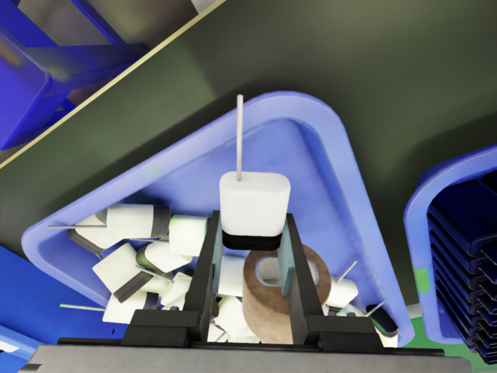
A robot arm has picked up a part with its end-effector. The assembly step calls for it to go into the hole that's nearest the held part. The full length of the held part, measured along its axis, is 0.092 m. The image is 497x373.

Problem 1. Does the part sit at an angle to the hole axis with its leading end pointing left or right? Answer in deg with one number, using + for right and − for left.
0
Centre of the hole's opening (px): (286, 271)
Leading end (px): (251, 238)
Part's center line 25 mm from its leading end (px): (253, 210)
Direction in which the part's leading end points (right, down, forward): [-0.04, 0.82, 0.57]
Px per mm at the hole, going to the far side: 1.2
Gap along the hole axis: 28 mm
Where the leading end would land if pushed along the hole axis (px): (249, 264)
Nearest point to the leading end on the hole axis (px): (292, 245)
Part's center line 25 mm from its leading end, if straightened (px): (253, 210)
